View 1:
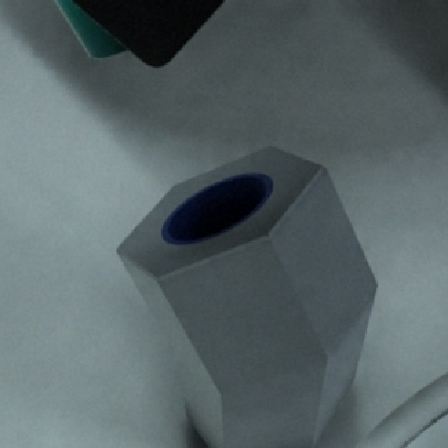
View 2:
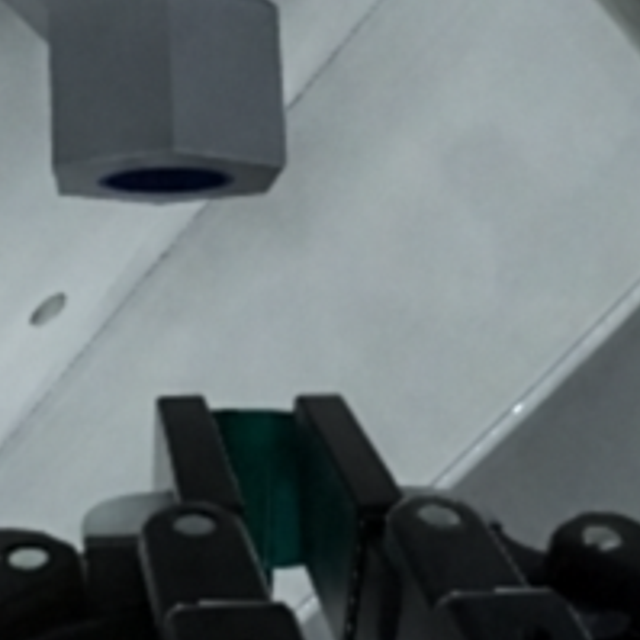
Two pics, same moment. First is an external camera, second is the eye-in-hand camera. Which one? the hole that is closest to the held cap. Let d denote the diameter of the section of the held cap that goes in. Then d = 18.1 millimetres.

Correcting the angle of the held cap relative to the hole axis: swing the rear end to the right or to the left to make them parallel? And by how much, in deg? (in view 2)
right, 2°

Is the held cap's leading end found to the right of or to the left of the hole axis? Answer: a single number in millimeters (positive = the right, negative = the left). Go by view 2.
11.5

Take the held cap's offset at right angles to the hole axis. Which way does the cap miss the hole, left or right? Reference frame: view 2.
right

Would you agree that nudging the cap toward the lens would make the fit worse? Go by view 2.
Yes

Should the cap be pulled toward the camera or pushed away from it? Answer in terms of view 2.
pushed

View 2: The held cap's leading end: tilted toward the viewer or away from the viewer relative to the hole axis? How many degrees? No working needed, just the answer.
away, 1°

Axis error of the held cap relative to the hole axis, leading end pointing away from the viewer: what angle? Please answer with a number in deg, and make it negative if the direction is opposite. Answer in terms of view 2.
1

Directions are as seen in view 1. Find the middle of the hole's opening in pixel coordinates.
(216,208)

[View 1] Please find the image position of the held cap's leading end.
(135,33)

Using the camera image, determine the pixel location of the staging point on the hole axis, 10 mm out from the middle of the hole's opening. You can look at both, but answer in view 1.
(191,158)

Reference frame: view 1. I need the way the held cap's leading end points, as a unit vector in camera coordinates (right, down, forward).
[0.41, 0.77, 0.49]

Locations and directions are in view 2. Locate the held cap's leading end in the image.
(248,410)

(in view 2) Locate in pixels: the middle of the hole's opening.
(166,181)

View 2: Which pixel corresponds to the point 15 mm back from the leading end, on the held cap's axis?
(247,511)

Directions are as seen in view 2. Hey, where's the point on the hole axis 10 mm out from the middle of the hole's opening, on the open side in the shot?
(168,245)

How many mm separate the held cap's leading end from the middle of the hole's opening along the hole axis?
35.5 mm

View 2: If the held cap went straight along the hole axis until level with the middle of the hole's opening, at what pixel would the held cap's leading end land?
(242,175)

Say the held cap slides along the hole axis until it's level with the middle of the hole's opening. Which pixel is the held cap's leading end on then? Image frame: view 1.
(234,231)
